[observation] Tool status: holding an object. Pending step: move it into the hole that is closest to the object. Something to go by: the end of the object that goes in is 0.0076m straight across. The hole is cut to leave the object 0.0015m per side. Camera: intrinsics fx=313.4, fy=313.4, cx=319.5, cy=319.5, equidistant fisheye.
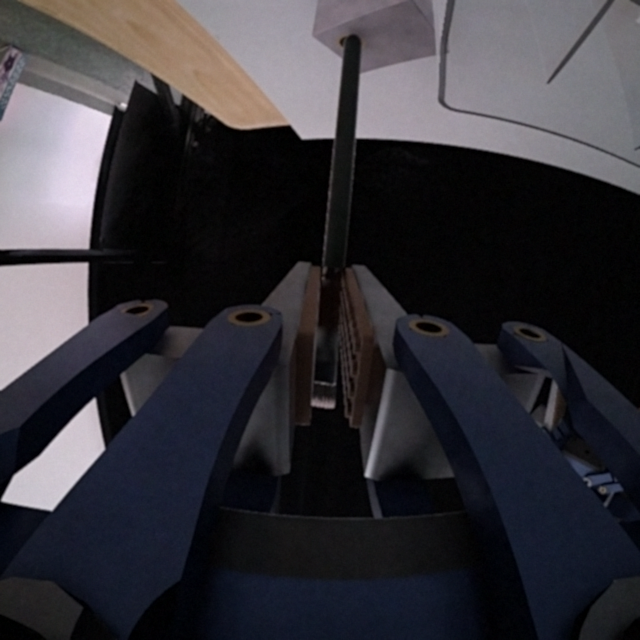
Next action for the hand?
Swing the object's back end 2 degrees away from the camera, pivoting on its leading end. Move the object 7.5 mm away from the camera. Then guide it straight in.
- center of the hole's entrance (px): (351, 42)
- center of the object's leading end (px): (353, 35)
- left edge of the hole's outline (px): (339, 42)
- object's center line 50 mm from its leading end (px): (345, 127)
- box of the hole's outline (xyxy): [339, 35, 363, 49]
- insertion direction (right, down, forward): [0.09, -0.98, -0.16]
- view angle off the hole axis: 48 degrees
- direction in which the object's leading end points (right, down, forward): [0.09, -0.99, -0.12]
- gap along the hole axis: 1.5 mm
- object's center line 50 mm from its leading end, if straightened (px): (345, 130)
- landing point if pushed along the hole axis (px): (353, 32)
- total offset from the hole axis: 7.5 mm
